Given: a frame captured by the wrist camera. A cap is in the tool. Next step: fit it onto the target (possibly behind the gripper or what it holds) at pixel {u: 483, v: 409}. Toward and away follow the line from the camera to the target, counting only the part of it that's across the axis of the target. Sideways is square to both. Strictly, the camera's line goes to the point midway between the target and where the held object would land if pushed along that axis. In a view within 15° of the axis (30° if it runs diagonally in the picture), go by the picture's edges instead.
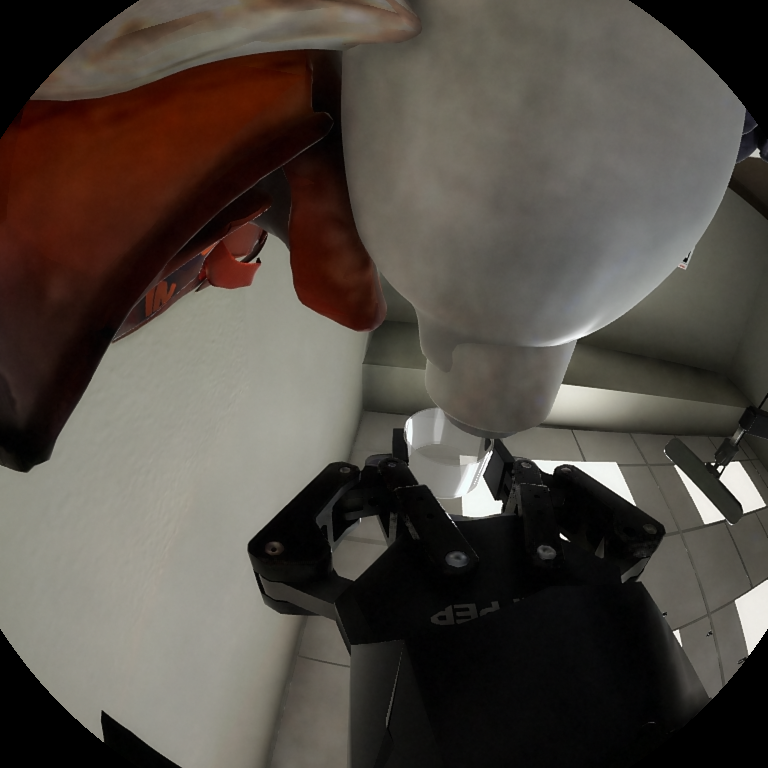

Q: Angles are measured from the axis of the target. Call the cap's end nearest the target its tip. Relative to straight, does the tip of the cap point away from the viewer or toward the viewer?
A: away
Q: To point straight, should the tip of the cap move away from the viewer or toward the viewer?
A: toward
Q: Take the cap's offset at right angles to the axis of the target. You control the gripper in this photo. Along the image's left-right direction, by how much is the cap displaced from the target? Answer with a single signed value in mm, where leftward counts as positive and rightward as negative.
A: +13 mm
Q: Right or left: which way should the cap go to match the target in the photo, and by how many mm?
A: Right, 13 mm
